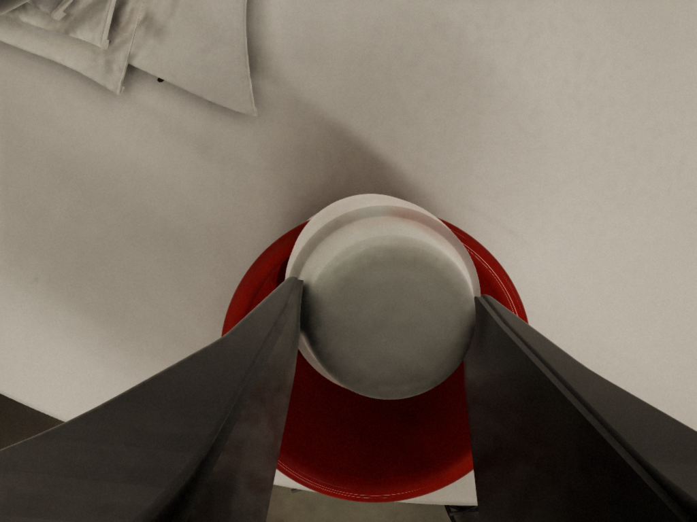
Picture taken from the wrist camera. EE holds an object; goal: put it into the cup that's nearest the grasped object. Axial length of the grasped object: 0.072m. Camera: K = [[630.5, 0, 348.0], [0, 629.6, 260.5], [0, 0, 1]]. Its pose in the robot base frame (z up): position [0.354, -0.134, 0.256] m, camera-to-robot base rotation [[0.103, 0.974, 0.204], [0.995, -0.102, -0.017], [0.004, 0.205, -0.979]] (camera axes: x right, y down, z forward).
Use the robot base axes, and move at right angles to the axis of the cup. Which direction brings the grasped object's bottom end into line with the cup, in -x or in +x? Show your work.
Move right ≈ -1.6 mm, along [-0.05, 1.00, 0.00]
Move away from the camera ≈ 27.4 mm, along [1.00, 0.05, 0.00]
x: -1.6 × -0.05 + 27.4 × 1.0 = 27.5 mm
Answer: +x
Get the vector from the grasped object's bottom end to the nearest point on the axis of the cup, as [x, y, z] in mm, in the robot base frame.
[27.4, -0.3, 0.0]
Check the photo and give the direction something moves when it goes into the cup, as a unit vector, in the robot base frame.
[0.00, 0.00, -1.00]
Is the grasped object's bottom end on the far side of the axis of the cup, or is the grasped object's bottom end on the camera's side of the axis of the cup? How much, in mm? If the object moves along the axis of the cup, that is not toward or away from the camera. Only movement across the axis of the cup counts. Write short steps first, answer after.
Leading end at [370, 274], cup at [377, 363]
Gap along the axis ≈ 3.3 mm
Pushed straight in, it lands at [369, 272]
Its miss has a component of 91.3 px towards the camera
Scale that way ≈ 3.33 px/mm
Offset = 91.3 / 3.33 = 27.4 mm
Answer: 27.4 mm to the camera's side
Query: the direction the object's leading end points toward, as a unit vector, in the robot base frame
[0.02, -0.01, -1.00]
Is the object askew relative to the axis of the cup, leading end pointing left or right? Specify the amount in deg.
1° left
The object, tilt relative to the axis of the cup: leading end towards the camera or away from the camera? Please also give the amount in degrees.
1° away
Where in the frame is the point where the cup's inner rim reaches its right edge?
[519, 343]
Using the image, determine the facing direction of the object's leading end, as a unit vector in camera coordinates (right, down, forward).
[-0.01, -0.18, 0.98]
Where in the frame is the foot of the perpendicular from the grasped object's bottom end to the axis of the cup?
[378, 367]
